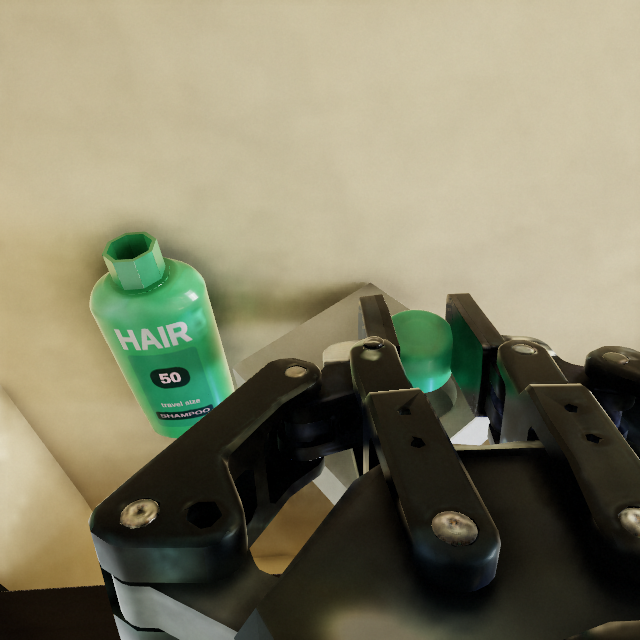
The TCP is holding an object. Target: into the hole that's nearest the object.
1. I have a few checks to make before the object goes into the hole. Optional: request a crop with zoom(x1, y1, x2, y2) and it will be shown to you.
zoom(360, 280, 500, 420)
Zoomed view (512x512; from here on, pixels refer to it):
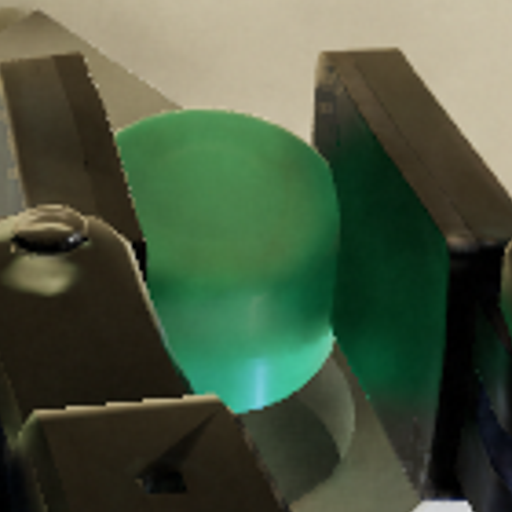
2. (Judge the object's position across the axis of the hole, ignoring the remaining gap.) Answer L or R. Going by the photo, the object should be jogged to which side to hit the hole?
R
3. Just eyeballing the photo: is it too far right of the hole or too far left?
It's too far left.
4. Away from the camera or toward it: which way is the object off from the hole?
away
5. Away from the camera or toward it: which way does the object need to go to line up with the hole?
toward
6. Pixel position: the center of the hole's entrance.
[214, 404]
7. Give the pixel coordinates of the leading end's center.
[199, 314]
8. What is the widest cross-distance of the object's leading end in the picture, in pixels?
271 px
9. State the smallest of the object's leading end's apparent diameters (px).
195 px
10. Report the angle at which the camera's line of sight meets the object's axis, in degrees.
42°
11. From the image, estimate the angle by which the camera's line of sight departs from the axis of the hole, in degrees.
39°
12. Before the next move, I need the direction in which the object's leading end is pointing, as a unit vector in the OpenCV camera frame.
[0.07, 0.73, 0.68]
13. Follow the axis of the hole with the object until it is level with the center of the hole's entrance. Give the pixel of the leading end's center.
[195, 364]
